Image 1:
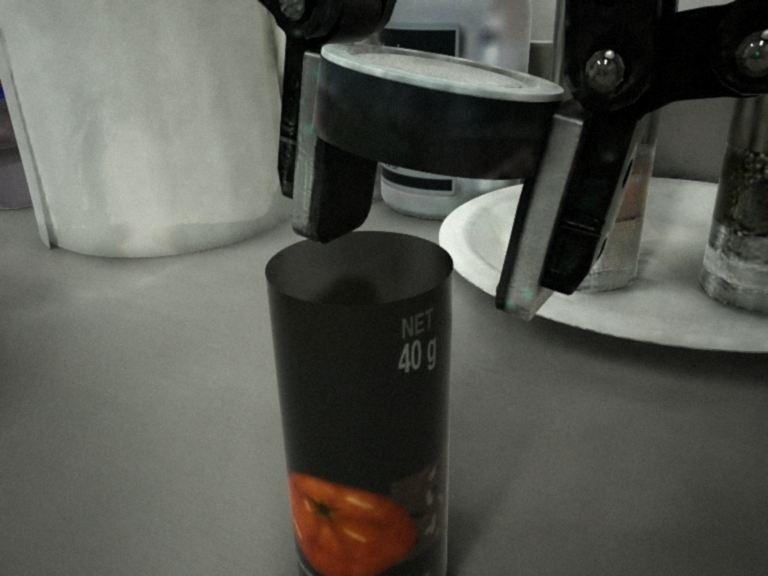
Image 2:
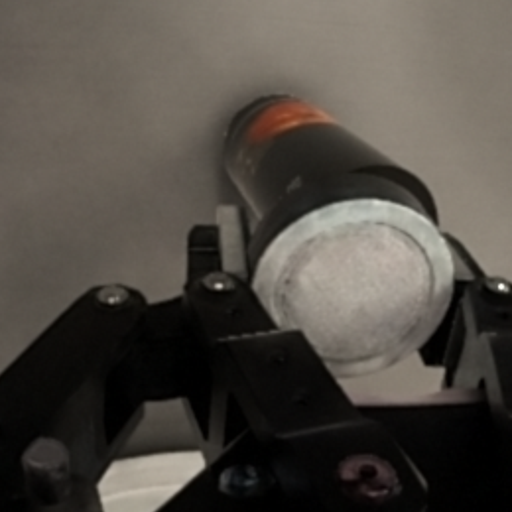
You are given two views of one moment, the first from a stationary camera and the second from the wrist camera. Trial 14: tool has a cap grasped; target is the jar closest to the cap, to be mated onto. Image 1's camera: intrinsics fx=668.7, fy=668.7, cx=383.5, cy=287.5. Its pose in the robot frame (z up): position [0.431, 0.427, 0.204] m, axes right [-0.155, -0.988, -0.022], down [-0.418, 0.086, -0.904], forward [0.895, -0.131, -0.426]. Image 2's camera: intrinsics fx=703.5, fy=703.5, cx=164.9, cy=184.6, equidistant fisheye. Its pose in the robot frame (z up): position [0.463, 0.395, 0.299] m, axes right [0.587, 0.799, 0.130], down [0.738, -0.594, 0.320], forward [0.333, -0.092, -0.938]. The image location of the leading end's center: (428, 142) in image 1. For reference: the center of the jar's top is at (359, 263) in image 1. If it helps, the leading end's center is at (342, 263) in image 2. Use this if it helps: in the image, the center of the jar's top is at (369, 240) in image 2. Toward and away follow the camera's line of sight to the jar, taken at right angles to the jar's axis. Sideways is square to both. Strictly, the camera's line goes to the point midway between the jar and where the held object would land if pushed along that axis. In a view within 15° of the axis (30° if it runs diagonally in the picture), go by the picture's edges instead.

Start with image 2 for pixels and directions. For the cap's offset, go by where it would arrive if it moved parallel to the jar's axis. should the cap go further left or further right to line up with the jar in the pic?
further right
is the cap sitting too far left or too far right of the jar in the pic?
too far left
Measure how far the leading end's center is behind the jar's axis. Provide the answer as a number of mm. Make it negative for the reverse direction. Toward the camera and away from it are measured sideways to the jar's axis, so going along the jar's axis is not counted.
-19.9
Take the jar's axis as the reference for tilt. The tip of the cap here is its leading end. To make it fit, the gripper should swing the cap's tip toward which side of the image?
Left
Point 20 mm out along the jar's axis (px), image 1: (355, 171)
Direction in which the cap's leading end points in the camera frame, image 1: [-0.16, 0.89, 0.42]
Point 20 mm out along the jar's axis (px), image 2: (402, 273)
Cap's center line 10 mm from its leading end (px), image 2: (351, 289)
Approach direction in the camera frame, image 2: [-0.13, -0.32, 0.94]
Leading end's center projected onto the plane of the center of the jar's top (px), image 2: (299, 212)
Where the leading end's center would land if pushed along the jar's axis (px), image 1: (427, 295)
